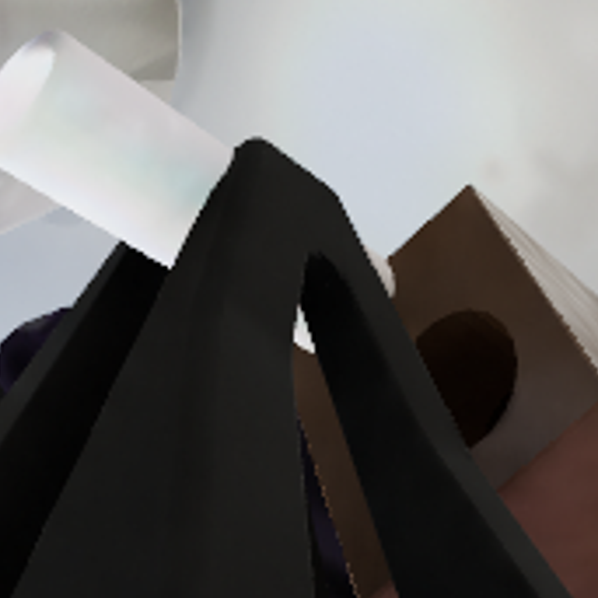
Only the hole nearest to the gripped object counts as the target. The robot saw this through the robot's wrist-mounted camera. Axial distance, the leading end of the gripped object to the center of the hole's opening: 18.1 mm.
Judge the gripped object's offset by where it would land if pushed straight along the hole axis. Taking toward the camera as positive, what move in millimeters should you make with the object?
3.4 mm
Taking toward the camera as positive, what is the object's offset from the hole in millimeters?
-3.4 mm
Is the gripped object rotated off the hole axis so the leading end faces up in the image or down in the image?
up
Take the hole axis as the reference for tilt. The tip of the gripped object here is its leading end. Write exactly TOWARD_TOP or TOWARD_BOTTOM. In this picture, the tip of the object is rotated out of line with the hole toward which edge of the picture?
TOWARD_TOP
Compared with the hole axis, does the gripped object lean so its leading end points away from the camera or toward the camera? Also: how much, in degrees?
1.2 deg away
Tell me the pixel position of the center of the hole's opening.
(452, 380)
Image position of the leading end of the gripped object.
(350, 304)
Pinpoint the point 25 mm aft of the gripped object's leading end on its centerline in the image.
(203, 209)
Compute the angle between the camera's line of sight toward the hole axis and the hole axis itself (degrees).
43.2
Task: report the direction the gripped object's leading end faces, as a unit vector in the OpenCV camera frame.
[0.64, 0.56, 0.53]
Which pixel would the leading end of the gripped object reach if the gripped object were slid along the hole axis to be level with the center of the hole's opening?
(438, 367)
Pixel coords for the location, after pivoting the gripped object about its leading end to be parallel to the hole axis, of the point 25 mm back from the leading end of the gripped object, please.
(205, 202)
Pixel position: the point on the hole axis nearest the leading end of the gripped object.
(363, 318)
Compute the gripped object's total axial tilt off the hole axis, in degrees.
2.1
